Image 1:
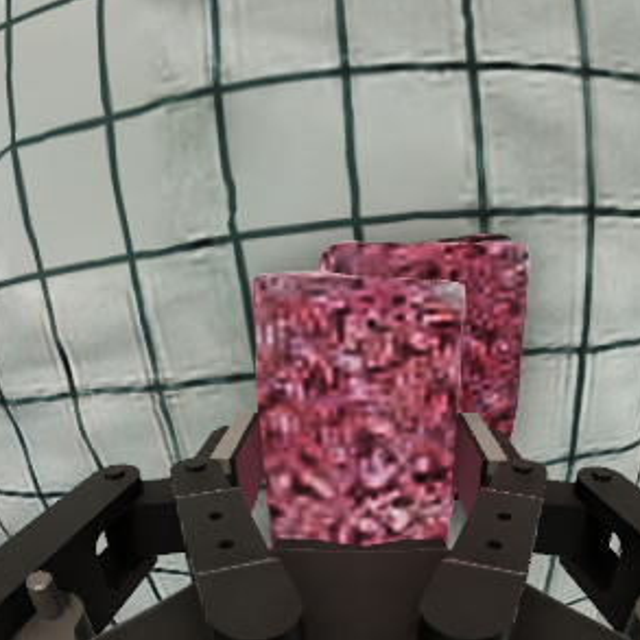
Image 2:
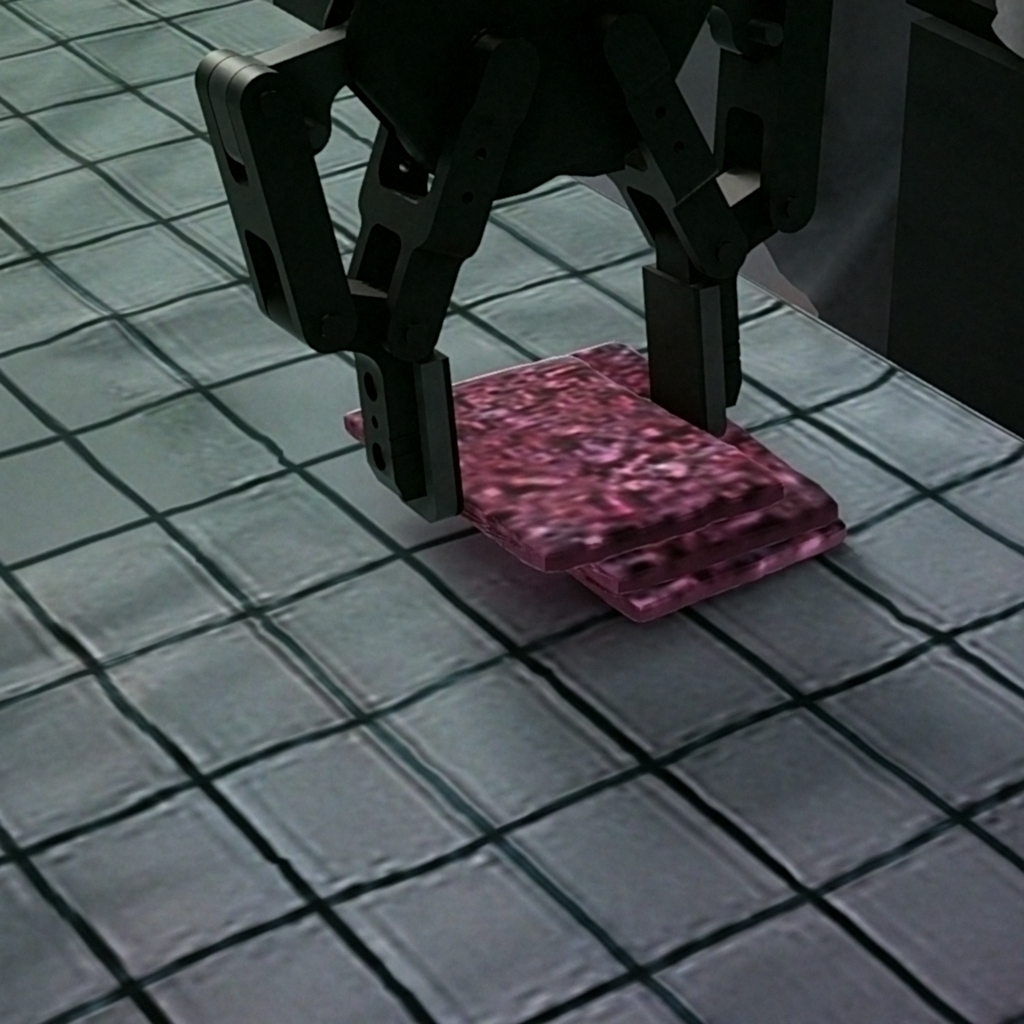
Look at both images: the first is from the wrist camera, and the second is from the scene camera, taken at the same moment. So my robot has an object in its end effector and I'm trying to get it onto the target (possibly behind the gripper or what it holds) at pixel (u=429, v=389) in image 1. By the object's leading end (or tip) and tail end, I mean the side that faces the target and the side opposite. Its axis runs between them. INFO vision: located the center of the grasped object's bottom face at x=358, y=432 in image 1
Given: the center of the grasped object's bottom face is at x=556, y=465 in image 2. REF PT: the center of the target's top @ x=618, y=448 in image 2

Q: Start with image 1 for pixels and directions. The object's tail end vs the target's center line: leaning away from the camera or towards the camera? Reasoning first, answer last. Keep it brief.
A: Leading end at x=358, y=432
10 mm back along its center line: x=358, y=445
If it were straight, that would be at x=358, y=450
The difference has a component of 4.0 px towards the camera
At about 2.88 px/mm, that's 4.0 / 2.88 = 1.4 mm
Its tail end leans asin(1.4 / 10) = 8° that way, so its leading end points away from the camera
=> towards
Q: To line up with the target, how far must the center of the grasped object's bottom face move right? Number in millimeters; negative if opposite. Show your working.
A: Leading end at x=358, y=432, target at x=429, y=389
Gap along the axis ≈ 7.5 mm
Pushed straight on, it lands at x=358, y=420
Its miss has a component of 75.2 px left
Scale that way ≈ 3.12 px/mm
Offset = 75.2 / 3.12 = 24.1 mm
=> 24.1
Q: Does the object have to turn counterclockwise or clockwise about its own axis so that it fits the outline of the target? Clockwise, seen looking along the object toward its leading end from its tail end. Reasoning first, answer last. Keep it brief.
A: Across its leading end, its midline runs from x=261, y=431 to x=455, y=431
Matched to the target, that would run from x=261, y=434 to x=455, y=429
So it's rolled about 2° clockwise
=> counterclockwise
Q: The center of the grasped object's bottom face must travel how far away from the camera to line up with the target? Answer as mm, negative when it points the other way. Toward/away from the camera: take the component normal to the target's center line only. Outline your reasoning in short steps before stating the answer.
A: Image 1: leading end at x=358, y=432, target at x=429, y=389
Image 2: leading end at x=556, y=465, target at x=618, y=448
Let g be the gap along the axis, d the offset away from image 1's camera, and s the offset to the right in image 1
s ≈ -24.1 mm
In image 1 it looks 6.0 mm out along the axis: 0.46 g + 0.88 d + 0.15 s = 6.0
In image 2 it looks -4.0 mm out along the axis: 0.87 g - 0.38 d + 0.33 s = -4.0
Solving: g = 7.6 mm, d = 7.0 mm
=> -7.0
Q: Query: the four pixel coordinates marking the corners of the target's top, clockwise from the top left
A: x=325, y=244, x=533, y=243, x=504, y=499, x=340, y=508
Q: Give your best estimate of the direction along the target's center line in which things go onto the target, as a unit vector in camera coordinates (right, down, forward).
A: [-0.03, -0.38, 0.92]
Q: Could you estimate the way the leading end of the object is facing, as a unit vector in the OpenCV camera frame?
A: [-0.03, -0.25, 0.97]
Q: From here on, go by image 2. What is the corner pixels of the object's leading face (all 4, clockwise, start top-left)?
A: x=338, y=432, x=566, y=368, x=798, y=502, x=545, y=583
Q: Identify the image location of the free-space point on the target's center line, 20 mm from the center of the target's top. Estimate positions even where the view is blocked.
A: x=619, y=371
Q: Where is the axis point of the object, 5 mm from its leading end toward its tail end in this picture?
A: x=554, y=445
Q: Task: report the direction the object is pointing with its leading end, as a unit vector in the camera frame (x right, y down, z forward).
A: [0.09, 0.91, 0.42]
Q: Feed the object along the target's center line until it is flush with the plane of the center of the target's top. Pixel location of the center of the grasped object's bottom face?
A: x=556, y=495
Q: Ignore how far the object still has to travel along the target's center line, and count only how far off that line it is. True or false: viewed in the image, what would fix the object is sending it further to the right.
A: True
